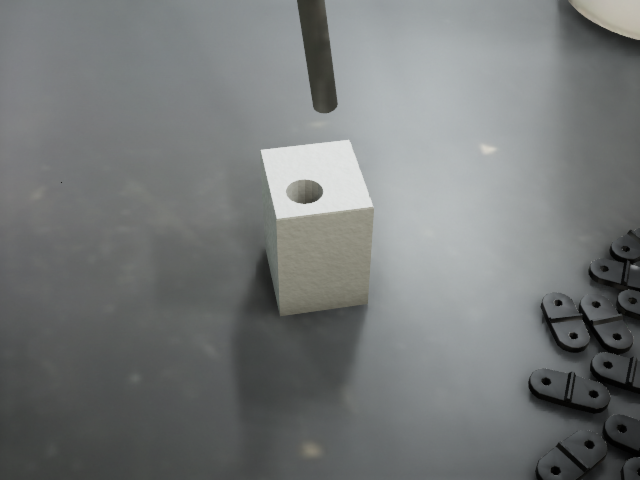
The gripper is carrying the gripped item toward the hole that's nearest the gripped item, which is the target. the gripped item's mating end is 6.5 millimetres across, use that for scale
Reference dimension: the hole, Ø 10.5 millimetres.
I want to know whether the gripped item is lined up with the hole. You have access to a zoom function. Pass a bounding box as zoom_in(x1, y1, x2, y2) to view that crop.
zoom_in(220, 0, 450, 230)
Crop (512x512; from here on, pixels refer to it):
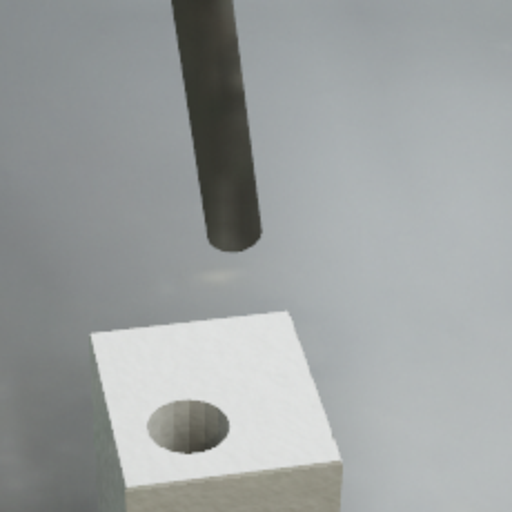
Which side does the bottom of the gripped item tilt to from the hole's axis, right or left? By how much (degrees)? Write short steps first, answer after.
Bottom at [235, 238]
30 mm back along its center line: [205, 21]
If it were straight, that would be at [238, 10]
The difference has a component of 33.3 px left
At about 9.21 px/mm, that's 33.3 / 9.21 = 3.6 mm
Its top leans asin(3.6 / 30) = 7° that way, so its bottom points right
=> right, 7°
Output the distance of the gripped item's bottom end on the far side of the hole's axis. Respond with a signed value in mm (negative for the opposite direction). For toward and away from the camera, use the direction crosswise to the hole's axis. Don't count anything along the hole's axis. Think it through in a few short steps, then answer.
Bottom at [235, 238], hole at [188, 426]
Gap along the axis ≈ 26.8 mm
Pushed straight in, it lands at [232, 409]
Its miss has a component of 16.8 px farther from the camera
Scale that way ≈ 5.07 px/mm
Offset = 16.8 / 5.07 = 3.3 mm
=> 3.3
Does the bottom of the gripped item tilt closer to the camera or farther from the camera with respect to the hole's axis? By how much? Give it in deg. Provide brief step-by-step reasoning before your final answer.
If it were straight, the gripped item would be seen about 55° from end-on
It's seen about 51° from end-on
Its top leans 55 - 51 = 4° closer to the camera, so its bottom points farther from the camera
=> farther, 4°
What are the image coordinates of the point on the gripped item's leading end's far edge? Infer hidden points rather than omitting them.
[234, 220]
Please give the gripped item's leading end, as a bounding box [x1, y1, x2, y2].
[207, 220, 262, 255]
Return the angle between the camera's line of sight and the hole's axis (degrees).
49°
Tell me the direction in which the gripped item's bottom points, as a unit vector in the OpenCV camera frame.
[0.11, 0.67, 0.73]
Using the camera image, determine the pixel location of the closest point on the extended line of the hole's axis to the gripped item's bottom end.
[187, 254]
